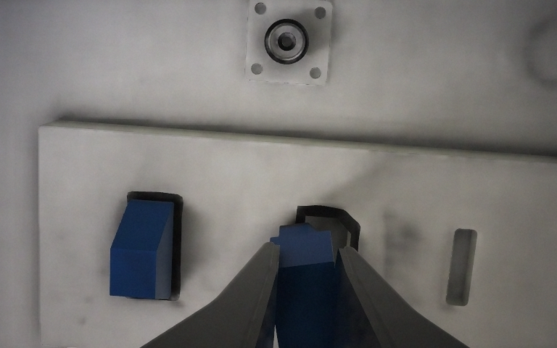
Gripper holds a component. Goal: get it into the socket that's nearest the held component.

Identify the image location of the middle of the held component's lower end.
(306, 261)

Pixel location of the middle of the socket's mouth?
(325, 259)

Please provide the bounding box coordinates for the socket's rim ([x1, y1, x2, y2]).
[299, 215, 350, 300]

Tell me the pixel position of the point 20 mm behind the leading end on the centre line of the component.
(307, 306)

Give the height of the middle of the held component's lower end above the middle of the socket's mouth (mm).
1.9 mm

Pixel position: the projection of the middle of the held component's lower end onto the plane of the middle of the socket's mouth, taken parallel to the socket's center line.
(306, 258)

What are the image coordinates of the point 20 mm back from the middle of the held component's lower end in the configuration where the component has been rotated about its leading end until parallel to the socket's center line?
(307, 299)

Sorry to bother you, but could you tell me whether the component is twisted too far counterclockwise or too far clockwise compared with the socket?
Counterclockwise

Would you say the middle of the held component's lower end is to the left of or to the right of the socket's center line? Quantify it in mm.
left, 4.0 mm

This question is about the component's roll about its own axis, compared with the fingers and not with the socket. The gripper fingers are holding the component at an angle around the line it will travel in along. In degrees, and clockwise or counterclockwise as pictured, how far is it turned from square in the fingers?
11 degrees, counterclockwise

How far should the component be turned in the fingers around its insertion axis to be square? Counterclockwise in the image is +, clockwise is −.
-11°

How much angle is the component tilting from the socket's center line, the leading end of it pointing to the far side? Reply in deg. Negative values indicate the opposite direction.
-4

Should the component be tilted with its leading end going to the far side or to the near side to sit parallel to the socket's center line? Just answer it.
far side
